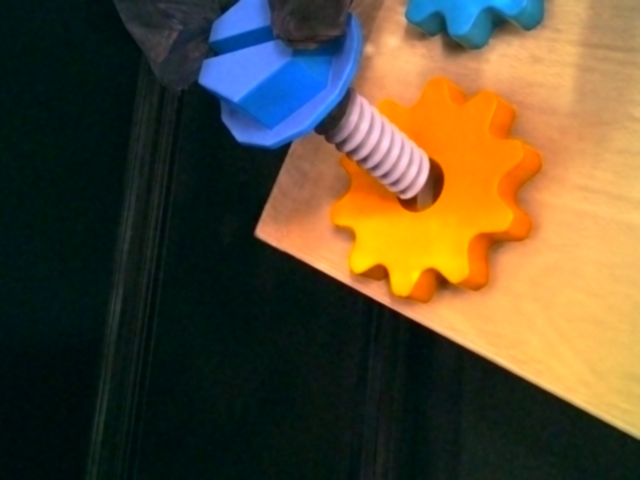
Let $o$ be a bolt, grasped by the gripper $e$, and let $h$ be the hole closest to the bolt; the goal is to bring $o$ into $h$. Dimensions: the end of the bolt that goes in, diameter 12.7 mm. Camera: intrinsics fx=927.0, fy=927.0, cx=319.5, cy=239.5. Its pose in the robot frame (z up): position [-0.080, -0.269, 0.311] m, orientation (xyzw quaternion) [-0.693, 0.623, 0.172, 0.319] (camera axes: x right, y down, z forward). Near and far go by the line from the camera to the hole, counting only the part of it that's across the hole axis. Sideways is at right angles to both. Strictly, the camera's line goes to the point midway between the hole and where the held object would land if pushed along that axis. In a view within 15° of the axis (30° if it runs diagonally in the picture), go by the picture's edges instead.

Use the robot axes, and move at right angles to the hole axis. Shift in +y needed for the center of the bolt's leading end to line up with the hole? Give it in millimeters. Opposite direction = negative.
+0.5

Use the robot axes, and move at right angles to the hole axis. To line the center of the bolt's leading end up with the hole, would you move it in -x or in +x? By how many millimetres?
0.4 mm -x

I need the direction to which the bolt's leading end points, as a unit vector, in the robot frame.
[-0.17, 0.01, -0.99]

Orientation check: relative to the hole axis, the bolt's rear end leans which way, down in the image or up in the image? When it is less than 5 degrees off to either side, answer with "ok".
Up

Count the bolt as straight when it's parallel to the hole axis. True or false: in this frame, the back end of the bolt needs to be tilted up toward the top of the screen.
False

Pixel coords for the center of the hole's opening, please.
(419, 184)

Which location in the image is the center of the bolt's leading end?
(412, 178)

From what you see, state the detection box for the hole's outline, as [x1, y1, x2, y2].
[395, 157, 443, 211]

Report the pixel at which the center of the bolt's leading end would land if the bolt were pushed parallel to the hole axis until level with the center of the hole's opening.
(421, 183)

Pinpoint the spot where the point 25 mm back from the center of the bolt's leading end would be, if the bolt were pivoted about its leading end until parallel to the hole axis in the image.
(346, 146)

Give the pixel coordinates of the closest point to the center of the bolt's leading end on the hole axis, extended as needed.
(410, 180)
